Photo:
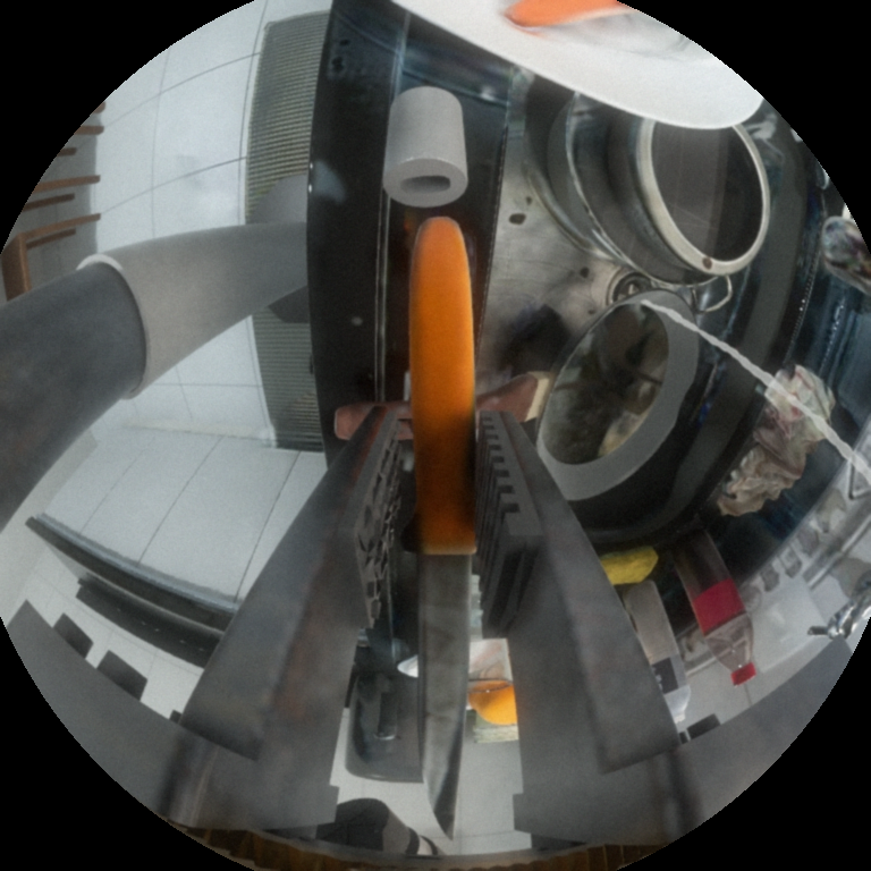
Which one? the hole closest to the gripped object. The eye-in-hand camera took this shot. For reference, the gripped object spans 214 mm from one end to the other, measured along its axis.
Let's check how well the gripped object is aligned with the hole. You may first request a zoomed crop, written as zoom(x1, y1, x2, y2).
zoom(280, 170, 530, 420)
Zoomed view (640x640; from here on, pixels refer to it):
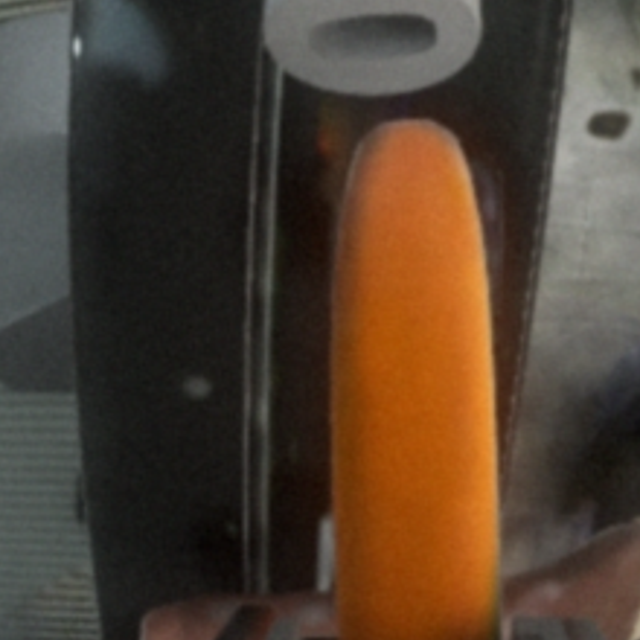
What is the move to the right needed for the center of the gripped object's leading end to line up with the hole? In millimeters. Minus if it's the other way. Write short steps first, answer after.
Leading end at (408, 134), hole at (372, 37)
Gap along the axis ≈ 17.5 mm
Pushed straight in, it lands at (406, 38)
Its miss has a component of 34.1 px to the right
Scale that way ≈ 7.28 px/mm
Offset = 34.1 / 7.28 = 4.7 mm
So: -4.7
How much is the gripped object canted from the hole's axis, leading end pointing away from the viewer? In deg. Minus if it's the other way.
16
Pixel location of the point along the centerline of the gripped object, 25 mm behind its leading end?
(412, 271)
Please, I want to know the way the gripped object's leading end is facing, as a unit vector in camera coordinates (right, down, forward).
[-0.01, -0.98, 0.21]
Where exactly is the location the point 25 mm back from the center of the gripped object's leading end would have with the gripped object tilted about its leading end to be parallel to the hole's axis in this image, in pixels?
(410, 301)
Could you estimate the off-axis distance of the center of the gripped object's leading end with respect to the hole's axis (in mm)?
4.7
